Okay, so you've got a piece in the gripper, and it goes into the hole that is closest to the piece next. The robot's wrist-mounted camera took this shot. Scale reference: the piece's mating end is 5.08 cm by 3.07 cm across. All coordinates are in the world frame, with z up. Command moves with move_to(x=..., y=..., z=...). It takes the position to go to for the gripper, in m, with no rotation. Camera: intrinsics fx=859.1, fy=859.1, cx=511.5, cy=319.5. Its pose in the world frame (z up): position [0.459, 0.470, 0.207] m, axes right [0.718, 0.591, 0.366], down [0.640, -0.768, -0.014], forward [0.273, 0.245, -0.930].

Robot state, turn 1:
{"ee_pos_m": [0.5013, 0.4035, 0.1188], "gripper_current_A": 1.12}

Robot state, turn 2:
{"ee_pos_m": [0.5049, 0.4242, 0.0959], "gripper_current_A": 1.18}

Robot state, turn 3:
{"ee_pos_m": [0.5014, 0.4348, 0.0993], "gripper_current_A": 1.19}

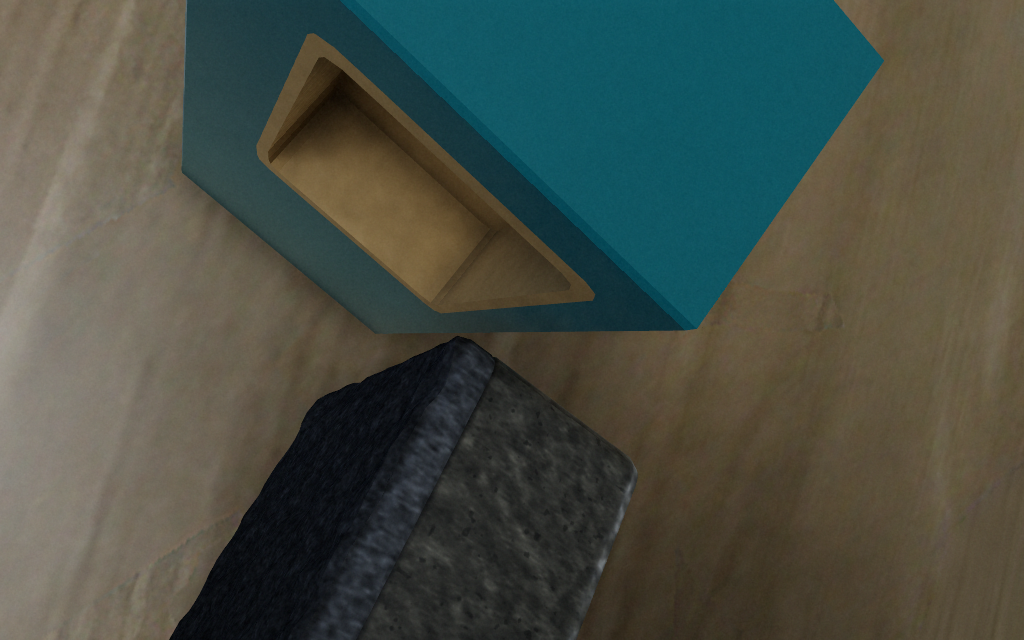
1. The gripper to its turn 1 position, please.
move_to(x=0.5013, y=0.4035, z=0.1188)

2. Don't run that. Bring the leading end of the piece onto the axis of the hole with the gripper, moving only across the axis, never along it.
move_to(x=0.4737, y=0.4348, z=0.1076)
